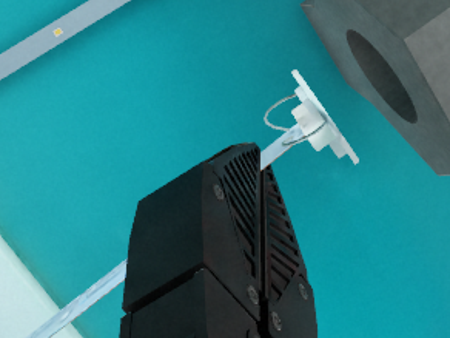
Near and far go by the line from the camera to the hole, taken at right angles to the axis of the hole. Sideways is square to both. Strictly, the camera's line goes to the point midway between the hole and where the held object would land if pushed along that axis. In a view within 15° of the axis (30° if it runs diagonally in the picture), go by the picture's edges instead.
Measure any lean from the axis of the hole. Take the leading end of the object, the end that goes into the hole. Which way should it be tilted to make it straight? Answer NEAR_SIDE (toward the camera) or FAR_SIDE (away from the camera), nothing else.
FAR_SIDE
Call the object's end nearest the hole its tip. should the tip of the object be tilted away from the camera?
yes
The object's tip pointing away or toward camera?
toward
